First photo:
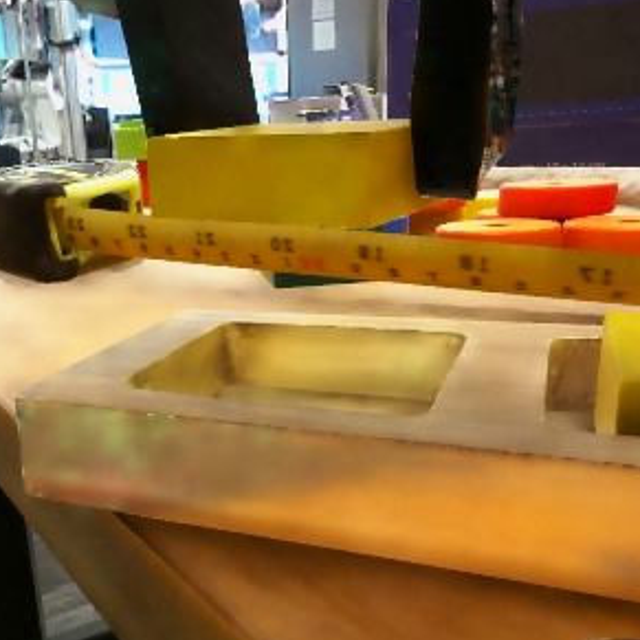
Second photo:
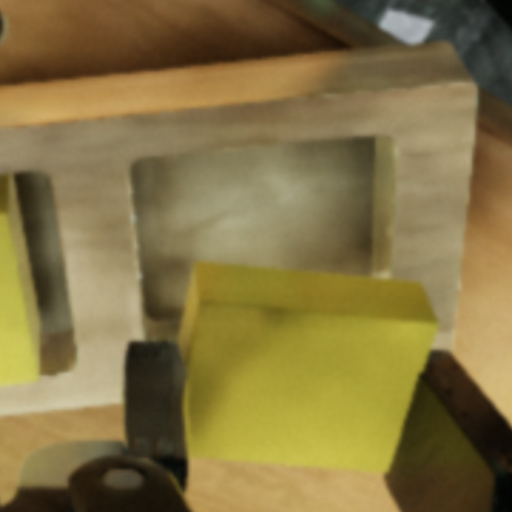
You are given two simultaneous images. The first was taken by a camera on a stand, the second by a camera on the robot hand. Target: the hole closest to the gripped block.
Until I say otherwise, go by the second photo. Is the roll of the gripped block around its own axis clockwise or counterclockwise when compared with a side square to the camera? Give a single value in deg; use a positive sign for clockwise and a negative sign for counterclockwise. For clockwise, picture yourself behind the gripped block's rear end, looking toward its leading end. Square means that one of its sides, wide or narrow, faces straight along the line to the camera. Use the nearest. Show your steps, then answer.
Across its leading end, its midline runs from [176, 337] to [399, 356]
Square to the camera, that would run from [178, 371] to [401, 322]
So it's rolled about 21° clockwise
So: +21
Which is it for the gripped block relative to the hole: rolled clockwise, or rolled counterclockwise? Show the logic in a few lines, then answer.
Across its leading end, its midline runs from [176, 337] to [399, 356]
Matched to the hole, that would run from [175, 356] to [402, 337]
So it's rolled about 12° clockwise
So: Clockwise
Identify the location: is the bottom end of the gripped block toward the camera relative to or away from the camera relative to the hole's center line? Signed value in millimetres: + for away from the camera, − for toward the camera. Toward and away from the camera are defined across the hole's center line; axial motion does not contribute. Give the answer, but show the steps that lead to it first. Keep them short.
The second photo: leading end at [288, 347], hole at [263, 255]
The first photo: leading end at [301, 208], hole at [303, 359]
Let g be the gap along the axis, d the offset away from the second photo's camera, and s the offset to the right in the second photo
s ≈ 0.1 mm
In the second photo it looks 13.5 mm out along the axis: 0.56 g + 0.83 d = 13.5
In the first photo it looks 20.4 mm out along the axis: 0.96 g + 0.28 d + 0.03 s = 20.4
Solving: g = 20.5 mm, d = 2.4 mm
So: +2.4
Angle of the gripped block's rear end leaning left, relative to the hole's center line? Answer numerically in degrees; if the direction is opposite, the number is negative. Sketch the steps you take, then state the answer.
Leading end at [288, 347]
10 mm back along its center line: [298, 390]
If it were straight, that would be at [300, 392]
The difference has a component of 1.4 px left
At about 7.48 px/mm, that's 1.4 / 7.48 = 0.2 mm
Its rear end leans asin(0.2 / 10) = 1° that way, so its leading end points right
So: +1
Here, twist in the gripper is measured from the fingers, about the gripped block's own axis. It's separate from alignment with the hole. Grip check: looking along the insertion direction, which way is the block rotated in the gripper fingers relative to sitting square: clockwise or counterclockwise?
Clockwise
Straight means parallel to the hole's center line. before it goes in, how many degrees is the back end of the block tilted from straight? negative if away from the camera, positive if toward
+2°
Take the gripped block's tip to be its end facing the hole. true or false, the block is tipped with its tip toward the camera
false
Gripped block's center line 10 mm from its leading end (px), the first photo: [301, 131]
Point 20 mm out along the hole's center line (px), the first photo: [300, 215]
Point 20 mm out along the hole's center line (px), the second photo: [284, 332]
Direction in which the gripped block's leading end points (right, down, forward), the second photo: [-0.02, -0.53, 0.85]
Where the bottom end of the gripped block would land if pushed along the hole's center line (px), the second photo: [267, 267]
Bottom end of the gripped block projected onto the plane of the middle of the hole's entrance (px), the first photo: [304, 355]
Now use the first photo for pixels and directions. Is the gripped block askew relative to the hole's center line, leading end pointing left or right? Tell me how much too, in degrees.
Left, 1°
